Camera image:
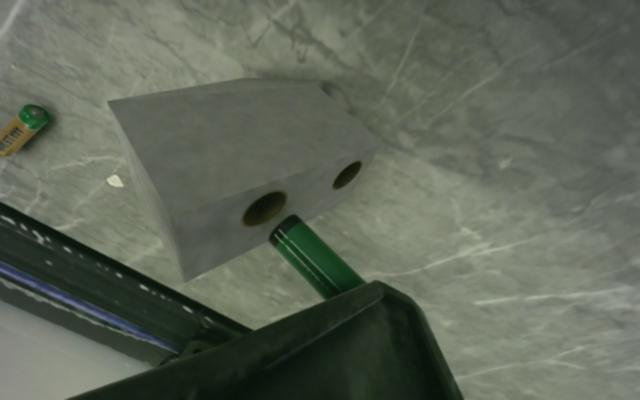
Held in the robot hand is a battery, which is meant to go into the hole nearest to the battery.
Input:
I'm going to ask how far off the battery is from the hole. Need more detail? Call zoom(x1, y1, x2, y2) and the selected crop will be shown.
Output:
zoom(230, 140, 420, 330)
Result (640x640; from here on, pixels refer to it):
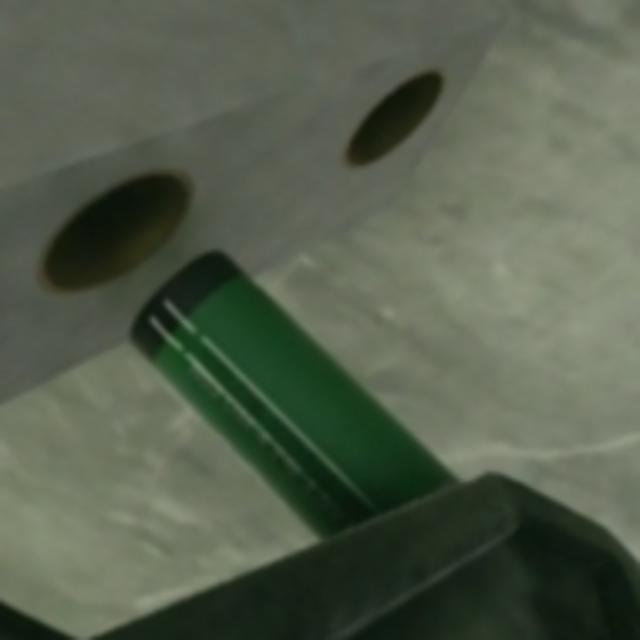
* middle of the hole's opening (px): (119, 233)
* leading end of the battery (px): (172, 292)
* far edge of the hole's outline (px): (139, 260)
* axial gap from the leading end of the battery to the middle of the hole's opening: 3 mm
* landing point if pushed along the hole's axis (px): (149, 262)

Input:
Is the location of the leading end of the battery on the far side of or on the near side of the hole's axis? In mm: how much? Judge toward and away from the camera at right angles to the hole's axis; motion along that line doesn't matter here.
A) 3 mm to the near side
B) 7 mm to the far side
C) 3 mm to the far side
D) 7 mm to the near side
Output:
B

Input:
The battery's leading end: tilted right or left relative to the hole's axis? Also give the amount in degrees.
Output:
7.6° left

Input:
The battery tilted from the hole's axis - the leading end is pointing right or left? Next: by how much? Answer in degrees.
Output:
7.6° left

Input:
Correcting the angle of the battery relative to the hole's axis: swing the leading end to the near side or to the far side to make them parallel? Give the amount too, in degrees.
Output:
6.4° to the far side

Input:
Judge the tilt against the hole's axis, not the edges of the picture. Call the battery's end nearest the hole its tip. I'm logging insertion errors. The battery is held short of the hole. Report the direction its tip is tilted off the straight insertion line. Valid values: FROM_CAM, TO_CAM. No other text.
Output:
TO_CAM
